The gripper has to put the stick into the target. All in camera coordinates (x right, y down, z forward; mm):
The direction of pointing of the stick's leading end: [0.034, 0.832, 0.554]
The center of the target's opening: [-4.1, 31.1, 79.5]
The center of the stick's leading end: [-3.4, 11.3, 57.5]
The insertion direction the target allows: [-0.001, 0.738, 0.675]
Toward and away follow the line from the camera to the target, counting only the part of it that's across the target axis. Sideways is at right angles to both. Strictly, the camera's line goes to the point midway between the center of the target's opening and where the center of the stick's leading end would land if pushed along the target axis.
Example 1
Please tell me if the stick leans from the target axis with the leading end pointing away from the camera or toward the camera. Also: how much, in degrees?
toward, 9.0 degrees
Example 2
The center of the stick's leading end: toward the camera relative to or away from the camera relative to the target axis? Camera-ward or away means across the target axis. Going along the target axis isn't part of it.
toward
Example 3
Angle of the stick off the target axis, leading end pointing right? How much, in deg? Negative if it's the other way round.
1.1
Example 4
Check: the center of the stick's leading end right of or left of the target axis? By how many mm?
right, 0.3 mm
